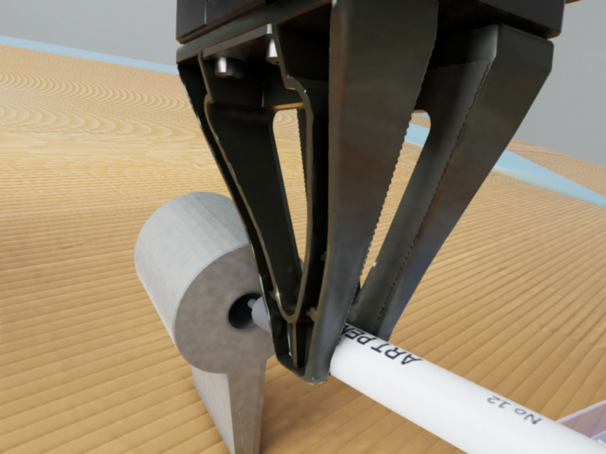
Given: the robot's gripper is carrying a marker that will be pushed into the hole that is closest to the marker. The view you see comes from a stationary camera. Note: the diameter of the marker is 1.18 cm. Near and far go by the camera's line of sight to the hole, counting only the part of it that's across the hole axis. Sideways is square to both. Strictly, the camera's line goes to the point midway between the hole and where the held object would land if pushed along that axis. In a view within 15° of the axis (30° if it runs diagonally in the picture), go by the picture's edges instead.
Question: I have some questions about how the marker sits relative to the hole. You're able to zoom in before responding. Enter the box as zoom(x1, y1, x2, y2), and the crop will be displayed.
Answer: zoom(180, 250, 290, 360)
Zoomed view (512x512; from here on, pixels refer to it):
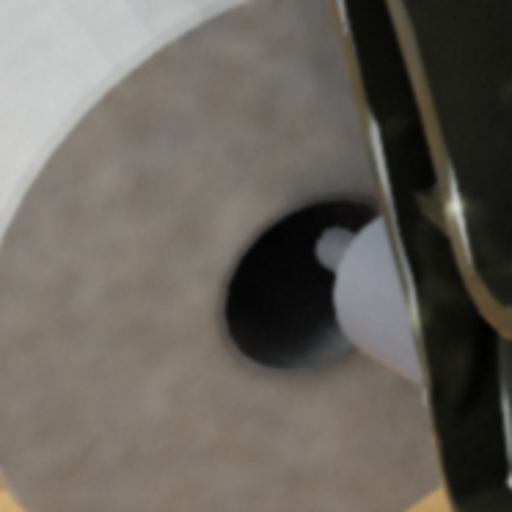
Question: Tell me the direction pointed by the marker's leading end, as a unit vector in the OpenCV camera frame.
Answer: [-0.56, -0.12, 0.82]
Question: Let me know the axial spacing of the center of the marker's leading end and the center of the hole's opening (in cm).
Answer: 0.1 cm
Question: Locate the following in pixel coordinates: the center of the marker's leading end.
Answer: (327, 243)
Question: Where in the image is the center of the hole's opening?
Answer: (315, 285)
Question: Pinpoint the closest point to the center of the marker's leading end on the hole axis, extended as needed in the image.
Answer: (319, 291)
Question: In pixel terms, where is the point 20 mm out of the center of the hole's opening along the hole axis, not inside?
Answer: (463, 466)
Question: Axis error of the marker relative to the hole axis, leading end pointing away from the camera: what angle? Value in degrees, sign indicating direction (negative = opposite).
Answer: 11
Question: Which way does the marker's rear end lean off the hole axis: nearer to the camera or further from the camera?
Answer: Nearer
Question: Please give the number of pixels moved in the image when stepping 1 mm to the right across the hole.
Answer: 15.9
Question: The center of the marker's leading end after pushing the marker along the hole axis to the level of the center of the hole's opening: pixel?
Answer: (322, 238)
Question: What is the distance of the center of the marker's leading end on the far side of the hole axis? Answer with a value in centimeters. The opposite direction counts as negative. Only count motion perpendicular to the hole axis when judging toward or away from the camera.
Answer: -0.3
